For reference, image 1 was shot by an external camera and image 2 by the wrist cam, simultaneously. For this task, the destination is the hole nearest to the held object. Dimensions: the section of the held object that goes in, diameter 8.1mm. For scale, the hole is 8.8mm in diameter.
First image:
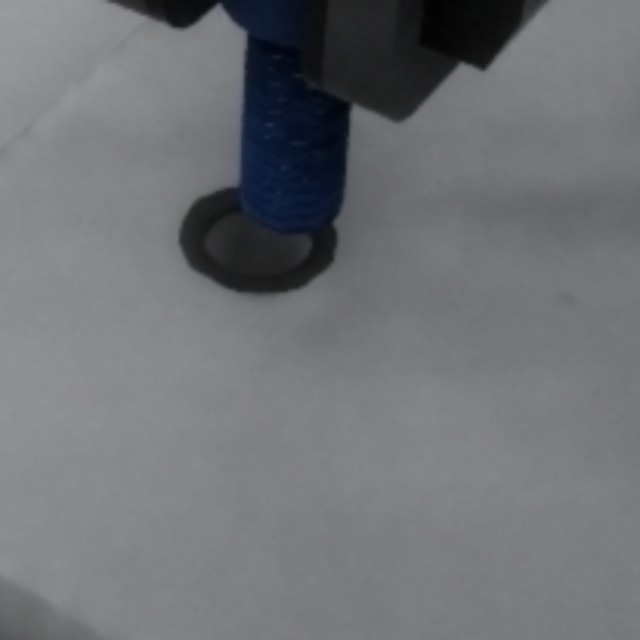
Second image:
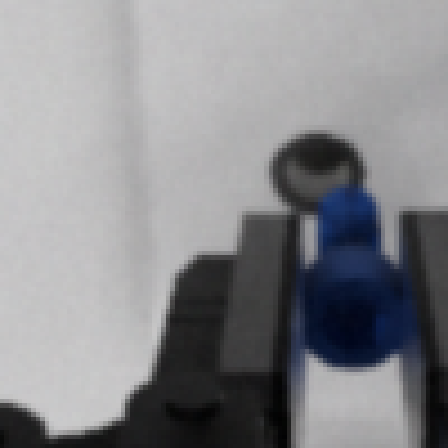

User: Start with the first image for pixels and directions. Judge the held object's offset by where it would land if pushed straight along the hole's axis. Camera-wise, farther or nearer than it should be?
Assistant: Nearer

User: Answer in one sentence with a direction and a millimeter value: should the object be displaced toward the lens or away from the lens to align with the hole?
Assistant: It should be displaced 3.8 mm away from the lens.

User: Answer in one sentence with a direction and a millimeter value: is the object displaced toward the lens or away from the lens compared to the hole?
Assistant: It is displaced 3.8 mm toward the lens.

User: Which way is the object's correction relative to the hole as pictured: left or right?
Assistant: Left
